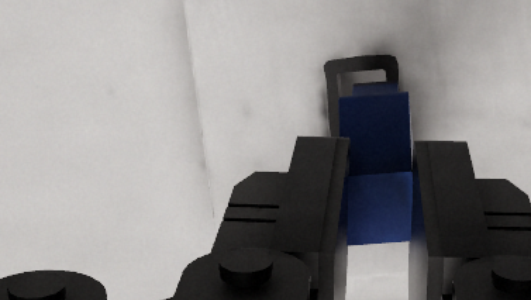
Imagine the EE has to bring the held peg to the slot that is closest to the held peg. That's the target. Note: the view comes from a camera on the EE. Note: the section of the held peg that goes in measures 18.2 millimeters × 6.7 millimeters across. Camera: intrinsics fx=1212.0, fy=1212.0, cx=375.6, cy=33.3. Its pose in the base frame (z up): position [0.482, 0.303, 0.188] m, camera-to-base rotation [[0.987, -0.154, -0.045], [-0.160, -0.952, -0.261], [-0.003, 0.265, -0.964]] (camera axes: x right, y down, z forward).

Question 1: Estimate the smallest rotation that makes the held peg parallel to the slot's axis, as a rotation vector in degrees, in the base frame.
[1, 0, 0]

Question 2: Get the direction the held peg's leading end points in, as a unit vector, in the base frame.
[0.01, -0.01, -1.00]

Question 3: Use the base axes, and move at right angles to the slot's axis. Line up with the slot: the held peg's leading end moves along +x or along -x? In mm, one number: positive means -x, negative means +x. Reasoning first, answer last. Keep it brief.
Move right ≈ -2.1 mm, along [0.98, -0.17, 0.00]
Move to the far side ≈ 0.0 mm, along [-0.17, -0.98, 0.00]
x: -2.1 × 0.98 + 0.0 × -0.17 = -2.1 mm
So: 2.1

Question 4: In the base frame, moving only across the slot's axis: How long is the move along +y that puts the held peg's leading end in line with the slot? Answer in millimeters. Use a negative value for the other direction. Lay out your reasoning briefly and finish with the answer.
Move right ≈ -2.1 mm, along [0.98, -0.17, 0.00]
Move to the far side ≈ 0.0 mm, along [-0.17, -0.98, 0.00]
y: -2.1 × -0.17 + 0.0 × -0.98 = 0.4 mm
So: 0.4

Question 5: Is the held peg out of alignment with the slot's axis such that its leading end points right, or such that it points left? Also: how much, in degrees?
0°

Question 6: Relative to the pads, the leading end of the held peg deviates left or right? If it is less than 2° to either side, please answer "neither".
neither

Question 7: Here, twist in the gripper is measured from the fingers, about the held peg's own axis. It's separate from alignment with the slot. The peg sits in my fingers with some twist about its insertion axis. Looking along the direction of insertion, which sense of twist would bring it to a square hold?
Clockwise

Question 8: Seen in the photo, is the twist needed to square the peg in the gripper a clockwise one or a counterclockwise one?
It's a clockwise twist.

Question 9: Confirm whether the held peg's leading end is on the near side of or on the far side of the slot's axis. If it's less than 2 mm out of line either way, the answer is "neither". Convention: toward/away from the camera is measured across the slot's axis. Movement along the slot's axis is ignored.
neither
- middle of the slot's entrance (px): (366, 131)
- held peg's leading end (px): (380, 140)
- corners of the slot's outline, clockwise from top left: (335, 72), (385, 68), (397, 188), (348, 192)
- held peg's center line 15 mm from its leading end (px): (379, 177)

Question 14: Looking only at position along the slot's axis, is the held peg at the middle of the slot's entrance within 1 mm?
no
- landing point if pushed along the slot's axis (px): (380, 131)
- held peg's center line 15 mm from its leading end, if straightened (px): (380, 178)
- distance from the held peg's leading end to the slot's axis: 2.1 mm
